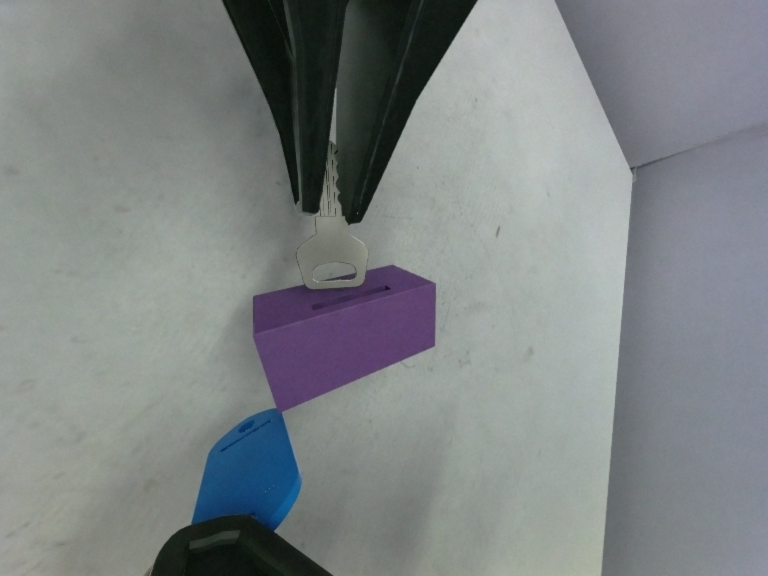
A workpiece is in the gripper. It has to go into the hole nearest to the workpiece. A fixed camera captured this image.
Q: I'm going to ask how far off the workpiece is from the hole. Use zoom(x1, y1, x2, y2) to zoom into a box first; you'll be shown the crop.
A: zoom(210, 150, 480, 420)
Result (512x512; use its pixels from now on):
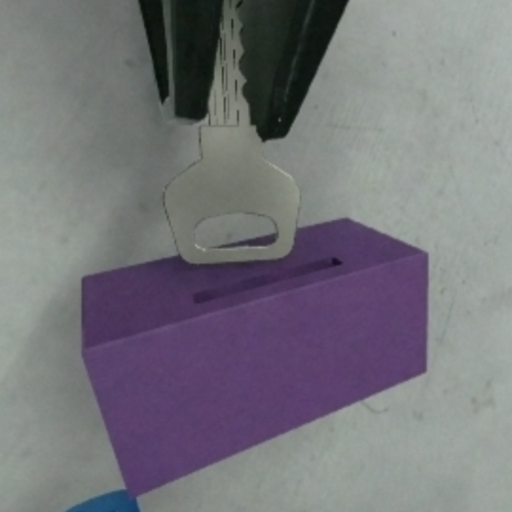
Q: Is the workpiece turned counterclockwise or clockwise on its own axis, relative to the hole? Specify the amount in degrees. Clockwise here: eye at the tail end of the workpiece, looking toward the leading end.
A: clockwise, 12 degrees
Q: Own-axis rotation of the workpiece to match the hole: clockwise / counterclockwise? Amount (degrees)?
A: counterclockwise, 12 degrees
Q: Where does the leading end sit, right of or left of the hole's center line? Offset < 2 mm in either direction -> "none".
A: left
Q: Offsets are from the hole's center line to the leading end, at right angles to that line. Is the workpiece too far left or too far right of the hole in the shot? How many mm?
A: Left, 6 mm
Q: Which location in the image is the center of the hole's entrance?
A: (270, 278)
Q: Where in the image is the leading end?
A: (238, 261)
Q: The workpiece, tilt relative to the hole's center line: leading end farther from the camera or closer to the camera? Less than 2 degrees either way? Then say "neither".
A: closer
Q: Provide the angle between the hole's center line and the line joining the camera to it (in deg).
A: 67 degrees
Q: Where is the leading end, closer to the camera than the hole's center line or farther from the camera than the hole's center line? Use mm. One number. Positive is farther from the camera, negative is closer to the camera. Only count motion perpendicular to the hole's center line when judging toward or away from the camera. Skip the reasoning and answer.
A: 7
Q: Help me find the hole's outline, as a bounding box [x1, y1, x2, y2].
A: [190, 256, 344, 304]
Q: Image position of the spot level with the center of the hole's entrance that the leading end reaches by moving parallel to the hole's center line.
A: (239, 267)
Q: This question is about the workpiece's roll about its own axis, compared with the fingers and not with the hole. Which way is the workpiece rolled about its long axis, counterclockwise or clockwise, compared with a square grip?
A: clockwise
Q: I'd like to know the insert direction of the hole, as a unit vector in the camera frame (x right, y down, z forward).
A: [0.07, 0.92, 0.37]
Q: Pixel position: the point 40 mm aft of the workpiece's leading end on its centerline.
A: (224, 42)
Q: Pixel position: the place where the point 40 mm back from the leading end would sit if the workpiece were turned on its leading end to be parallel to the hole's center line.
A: (200, 30)
